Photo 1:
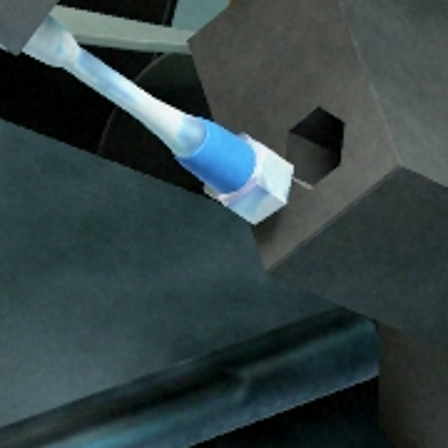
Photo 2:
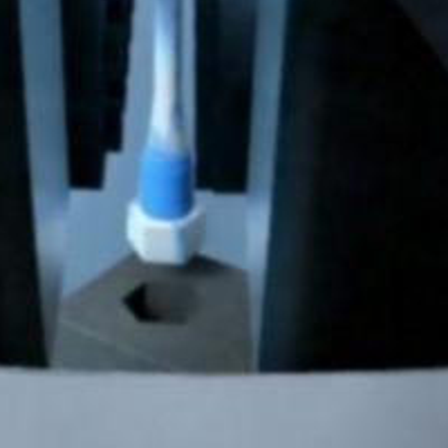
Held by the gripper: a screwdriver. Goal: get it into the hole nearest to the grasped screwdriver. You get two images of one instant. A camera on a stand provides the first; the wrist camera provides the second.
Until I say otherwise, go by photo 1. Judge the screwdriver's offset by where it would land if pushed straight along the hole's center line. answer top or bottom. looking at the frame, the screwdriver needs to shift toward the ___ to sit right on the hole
top
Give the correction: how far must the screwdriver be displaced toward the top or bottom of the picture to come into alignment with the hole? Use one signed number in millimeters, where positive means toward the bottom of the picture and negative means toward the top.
-6.9 mm
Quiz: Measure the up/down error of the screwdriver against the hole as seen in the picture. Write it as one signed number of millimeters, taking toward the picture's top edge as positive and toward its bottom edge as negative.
-6.9 mm
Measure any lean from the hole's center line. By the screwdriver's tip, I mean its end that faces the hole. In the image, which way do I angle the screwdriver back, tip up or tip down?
Tip up
